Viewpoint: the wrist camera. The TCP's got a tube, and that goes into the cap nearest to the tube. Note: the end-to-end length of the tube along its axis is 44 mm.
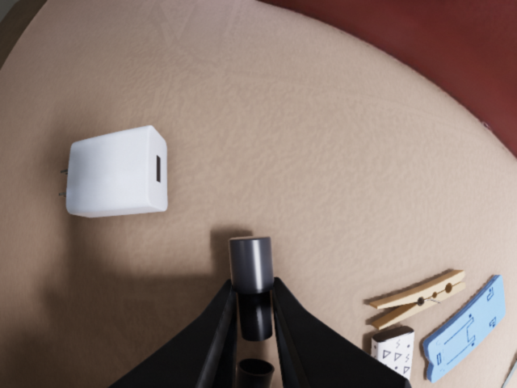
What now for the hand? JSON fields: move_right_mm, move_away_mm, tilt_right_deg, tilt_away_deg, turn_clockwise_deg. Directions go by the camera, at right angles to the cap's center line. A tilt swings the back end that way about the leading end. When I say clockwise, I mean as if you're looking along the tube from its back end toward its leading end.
{"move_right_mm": 2.0, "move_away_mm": 2.7, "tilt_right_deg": 12, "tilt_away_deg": 5, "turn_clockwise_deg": 0}

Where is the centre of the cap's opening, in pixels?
(255, 366)

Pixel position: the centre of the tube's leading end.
(257, 334)

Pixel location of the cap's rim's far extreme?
(256, 359)

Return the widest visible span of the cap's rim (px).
33 px

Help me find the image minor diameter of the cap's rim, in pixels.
15 px

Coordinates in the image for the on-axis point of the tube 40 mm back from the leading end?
(250, 246)

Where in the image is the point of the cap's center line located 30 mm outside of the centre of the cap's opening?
(265, 308)

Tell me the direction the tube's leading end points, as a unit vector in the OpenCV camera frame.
[0.07, 0.99, -0.11]

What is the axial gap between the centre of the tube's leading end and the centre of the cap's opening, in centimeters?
1.81 cm

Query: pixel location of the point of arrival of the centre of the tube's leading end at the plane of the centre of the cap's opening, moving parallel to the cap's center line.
(251, 368)

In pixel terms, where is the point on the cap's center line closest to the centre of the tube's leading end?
(261, 333)
